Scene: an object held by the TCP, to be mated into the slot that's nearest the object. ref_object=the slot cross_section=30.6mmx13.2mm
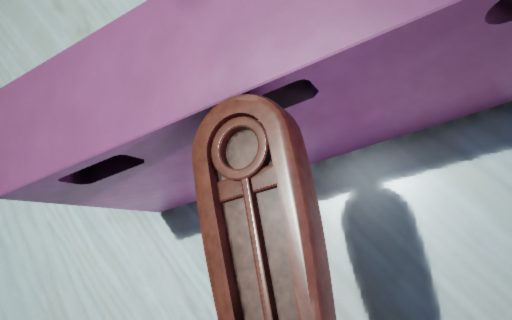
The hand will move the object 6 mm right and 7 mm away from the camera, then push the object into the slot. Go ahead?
Yes. It's already straight, so go ahead.
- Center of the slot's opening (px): (263, 106)
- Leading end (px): (237, 101)
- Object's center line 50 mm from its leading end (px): (272, 302)
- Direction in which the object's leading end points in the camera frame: [-0.17, -0.94, 0.30]
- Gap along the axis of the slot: 0 mm
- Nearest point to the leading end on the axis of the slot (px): (263, 107)
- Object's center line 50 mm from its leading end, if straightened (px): (277, 300)
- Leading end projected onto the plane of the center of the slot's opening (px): (237, 100)
